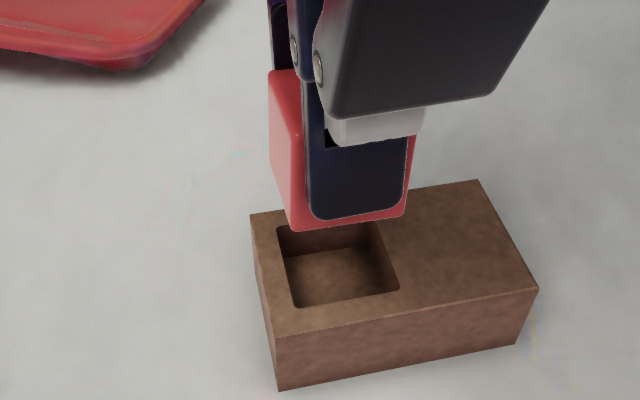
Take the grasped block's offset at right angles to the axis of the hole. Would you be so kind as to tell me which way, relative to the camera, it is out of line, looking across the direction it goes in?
Away from the camera
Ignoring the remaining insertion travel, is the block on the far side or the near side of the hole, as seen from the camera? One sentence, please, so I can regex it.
It is on the far side.
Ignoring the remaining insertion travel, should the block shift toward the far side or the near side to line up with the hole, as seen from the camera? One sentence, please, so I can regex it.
It should shift toward the near side.
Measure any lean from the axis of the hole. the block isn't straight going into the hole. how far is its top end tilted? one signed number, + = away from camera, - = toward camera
+5°
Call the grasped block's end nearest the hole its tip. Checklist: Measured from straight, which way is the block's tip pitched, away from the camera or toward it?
The tip is pitched 5° toward the camera.
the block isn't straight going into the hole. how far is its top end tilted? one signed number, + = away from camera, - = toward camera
+5°
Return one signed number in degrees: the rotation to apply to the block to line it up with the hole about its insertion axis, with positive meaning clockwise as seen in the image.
2
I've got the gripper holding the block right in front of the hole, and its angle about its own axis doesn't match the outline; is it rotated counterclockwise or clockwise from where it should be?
It's rotated 2° counterclockwise from where it should be.
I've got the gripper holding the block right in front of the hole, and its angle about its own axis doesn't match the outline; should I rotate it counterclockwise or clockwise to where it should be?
Rotate it 2° clockwise.
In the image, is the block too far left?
Yes
